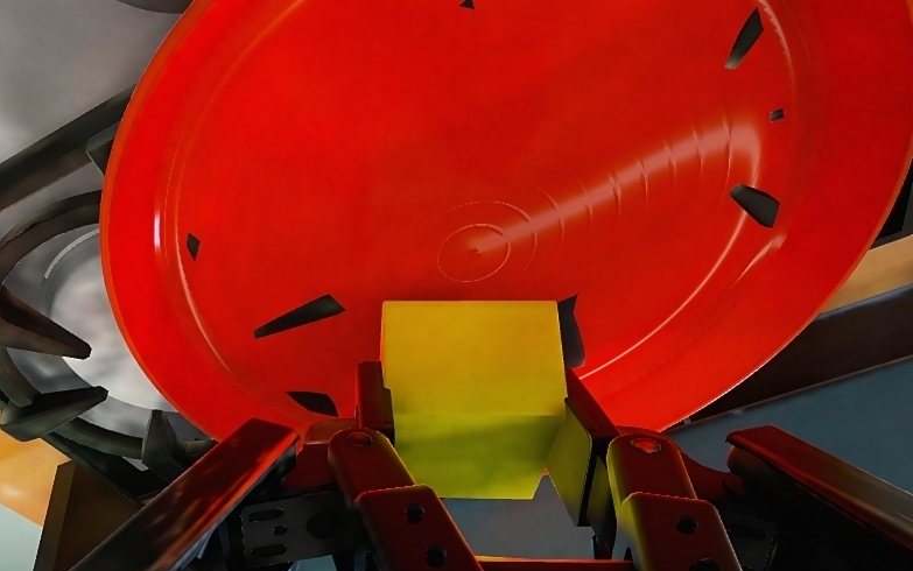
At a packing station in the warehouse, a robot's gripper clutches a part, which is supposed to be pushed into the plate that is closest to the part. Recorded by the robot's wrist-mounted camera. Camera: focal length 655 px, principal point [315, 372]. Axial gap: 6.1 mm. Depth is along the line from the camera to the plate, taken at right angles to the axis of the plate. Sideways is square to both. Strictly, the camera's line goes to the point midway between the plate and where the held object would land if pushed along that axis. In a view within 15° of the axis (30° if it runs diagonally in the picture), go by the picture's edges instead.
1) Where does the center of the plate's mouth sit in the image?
[486, 293]

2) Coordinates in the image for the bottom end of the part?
[458, 354]

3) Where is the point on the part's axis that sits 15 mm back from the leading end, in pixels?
[464, 401]

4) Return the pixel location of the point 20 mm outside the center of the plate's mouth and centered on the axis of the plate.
[507, 352]

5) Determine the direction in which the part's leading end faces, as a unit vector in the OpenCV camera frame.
[0.04, -0.78, 0.62]

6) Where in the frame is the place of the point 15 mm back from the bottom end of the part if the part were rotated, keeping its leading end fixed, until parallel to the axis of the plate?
[471, 399]

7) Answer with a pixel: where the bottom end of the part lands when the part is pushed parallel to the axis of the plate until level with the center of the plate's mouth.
[454, 337]

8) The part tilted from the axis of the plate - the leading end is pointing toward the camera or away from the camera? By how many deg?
1 degree toward

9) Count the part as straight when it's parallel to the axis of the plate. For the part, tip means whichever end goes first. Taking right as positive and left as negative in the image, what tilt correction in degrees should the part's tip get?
-6°

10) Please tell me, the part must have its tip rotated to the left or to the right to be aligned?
To the left.

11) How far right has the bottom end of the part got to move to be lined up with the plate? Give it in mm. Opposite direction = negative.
11

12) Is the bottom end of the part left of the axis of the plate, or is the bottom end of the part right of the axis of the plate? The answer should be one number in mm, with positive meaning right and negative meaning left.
-11

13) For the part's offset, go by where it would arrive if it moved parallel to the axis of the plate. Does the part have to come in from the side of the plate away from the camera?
Yes

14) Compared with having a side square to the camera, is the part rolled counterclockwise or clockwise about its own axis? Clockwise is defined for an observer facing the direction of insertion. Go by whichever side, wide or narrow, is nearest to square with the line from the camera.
Clockwise
